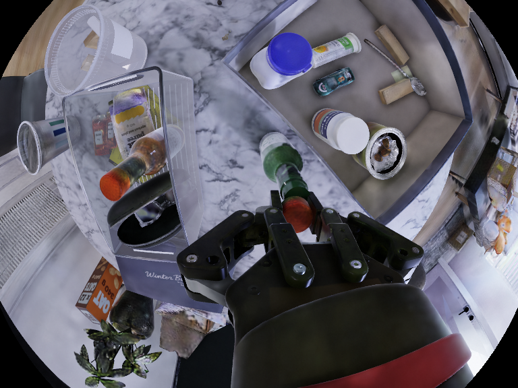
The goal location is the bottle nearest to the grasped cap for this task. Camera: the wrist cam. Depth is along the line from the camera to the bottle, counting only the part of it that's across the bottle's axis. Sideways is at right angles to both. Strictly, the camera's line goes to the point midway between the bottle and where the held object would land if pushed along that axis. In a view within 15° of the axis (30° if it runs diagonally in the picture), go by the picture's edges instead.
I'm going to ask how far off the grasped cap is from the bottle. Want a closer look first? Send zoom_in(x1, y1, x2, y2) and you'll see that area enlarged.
zoom_in(260, 130, 360, 230)
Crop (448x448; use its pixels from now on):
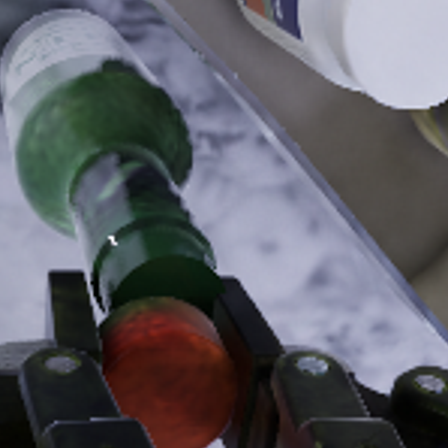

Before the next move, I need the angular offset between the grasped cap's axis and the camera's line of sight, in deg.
30

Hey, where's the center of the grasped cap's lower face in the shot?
(152, 360)

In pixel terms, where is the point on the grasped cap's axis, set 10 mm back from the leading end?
(161, 388)

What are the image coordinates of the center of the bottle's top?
(168, 310)

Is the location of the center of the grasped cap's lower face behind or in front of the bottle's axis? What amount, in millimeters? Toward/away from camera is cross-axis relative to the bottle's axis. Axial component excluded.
5.2 mm behind

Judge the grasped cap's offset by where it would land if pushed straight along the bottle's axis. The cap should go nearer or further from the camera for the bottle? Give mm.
Nearer, 5.2 mm.

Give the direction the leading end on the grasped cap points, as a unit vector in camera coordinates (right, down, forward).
[-0.01, -0.40, 0.92]

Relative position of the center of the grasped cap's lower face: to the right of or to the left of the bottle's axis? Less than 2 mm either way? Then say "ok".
left

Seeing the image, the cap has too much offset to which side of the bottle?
The left

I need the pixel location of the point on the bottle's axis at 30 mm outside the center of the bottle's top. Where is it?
(207, 406)

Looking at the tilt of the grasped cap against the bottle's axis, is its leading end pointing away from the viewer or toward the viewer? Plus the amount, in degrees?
5° away
